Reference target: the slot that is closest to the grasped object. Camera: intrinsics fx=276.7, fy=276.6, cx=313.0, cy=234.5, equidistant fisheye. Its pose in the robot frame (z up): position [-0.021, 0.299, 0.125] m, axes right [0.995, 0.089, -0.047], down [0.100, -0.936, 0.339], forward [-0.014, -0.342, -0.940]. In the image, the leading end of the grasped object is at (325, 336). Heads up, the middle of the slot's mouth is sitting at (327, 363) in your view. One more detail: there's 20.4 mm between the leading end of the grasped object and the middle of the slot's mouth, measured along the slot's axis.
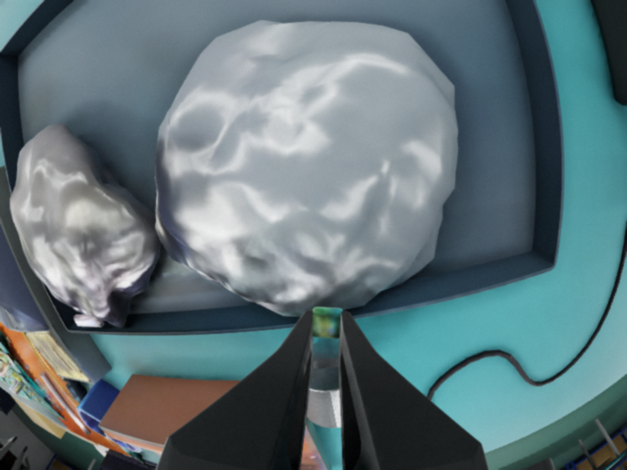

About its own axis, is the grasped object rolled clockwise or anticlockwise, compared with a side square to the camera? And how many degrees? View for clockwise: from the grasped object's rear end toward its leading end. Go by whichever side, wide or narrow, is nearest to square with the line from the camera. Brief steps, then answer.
Across its leading end, its midline runs from (311, 334) to (340, 336)
Square to the camera, that would run from (311, 334) to (340, 337)
So it's rolled about 2° anticlockwise
Answer: anticlockwise, 2 deg
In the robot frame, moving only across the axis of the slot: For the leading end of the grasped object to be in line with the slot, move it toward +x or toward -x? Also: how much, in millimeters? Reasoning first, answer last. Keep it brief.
Move to the right ≈ -1.3 mm, along [0.96, 0.23, -0.12]
Move away from the viewer ≈ 4.1 mm, along [-0.12, -0.03, -0.99]
x: -1.3 × 0.96 + 4.1 × -0.12 = -1.7 mm
Answer: -x, 1.7 mm
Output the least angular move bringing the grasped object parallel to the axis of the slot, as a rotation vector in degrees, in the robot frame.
[0, 0, 11]
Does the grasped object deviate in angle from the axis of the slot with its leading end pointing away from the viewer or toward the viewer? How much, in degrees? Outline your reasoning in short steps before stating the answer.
If it were straight, the grasped object would be seen about 50° from end-on
It's seen about 49° from end-on
Its rear end leans 50 - 49 = 1° toward the viewer, so its leading end points away from the viewer
Answer: away, 1 deg
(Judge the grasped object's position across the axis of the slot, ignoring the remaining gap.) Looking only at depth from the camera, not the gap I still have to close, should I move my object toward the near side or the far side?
Toward the far side.
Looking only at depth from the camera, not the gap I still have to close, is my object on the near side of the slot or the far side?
It's on the near side.
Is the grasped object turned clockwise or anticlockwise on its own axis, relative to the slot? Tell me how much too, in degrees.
clockwise, 1 deg
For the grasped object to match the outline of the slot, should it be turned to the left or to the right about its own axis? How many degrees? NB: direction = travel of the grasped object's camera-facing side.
right, 1 deg
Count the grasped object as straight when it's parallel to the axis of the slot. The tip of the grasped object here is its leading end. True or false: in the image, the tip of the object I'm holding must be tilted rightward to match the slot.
True
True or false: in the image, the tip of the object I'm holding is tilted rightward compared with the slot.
False
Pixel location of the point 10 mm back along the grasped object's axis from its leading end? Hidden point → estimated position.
(327, 316)
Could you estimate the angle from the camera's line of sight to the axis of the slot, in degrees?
44 deg
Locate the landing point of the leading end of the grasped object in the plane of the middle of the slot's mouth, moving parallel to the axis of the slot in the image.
(331, 369)
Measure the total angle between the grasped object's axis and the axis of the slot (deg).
11 deg
